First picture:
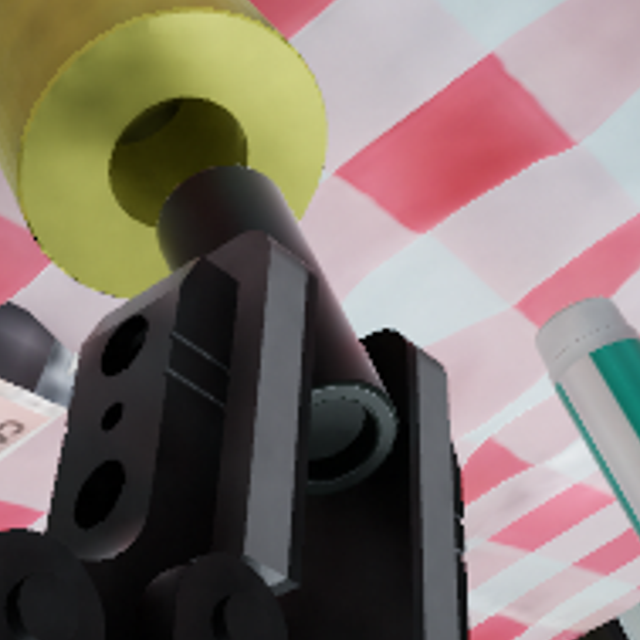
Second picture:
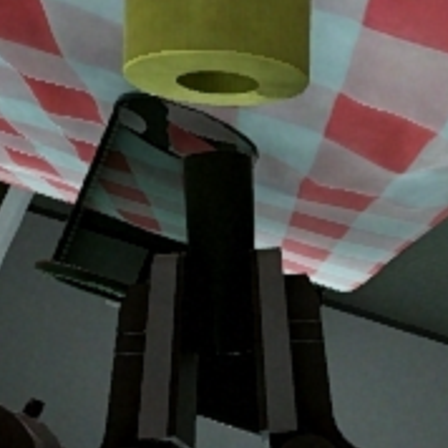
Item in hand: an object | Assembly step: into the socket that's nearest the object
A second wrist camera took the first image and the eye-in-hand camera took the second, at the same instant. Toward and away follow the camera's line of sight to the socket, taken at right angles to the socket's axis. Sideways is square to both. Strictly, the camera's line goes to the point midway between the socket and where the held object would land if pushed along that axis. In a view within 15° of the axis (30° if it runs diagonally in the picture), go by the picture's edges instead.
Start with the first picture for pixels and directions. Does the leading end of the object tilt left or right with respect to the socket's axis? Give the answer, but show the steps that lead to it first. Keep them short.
Leading end at (222, 224)
30 mm back along its center line: (291, 363)
If it were straight, that would be at (316, 360)
The difference has a component of 21.6 px left
At about 9.66 px/mm, that's 21.6 / 9.66 = 2.2 mm
Its back end leans asin(2.2 / 30) = 4° that way, so its leading end points right
Answer: right
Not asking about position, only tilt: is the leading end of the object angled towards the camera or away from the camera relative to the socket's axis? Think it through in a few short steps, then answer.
If it were straight, the object would be seen about 35° from end-on
It's seen about 32° from end-on
Its back end leans 35 - 32 = 3° towards the camera, so its leading end points away from the camera
Answer: away
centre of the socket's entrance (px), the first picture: (179, 164)
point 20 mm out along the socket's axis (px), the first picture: (230, 238)
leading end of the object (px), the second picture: (217, 157)
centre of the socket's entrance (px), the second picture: (217, 83)
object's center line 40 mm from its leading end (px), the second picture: (225, 334)
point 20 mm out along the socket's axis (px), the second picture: (215, 169)
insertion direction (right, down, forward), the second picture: [0.02, -1.00, 0.03]
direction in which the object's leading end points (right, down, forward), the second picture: [-0.05, -0.99, 0.09]
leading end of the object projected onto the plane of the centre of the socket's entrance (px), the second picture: (219, 83)
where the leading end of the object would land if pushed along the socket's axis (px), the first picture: (178, 161)
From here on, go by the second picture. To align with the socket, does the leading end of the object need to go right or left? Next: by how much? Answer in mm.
left, 0.4 mm
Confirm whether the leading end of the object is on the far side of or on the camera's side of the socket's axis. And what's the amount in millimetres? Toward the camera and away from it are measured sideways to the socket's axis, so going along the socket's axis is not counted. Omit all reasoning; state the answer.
far side, 0.2 mm
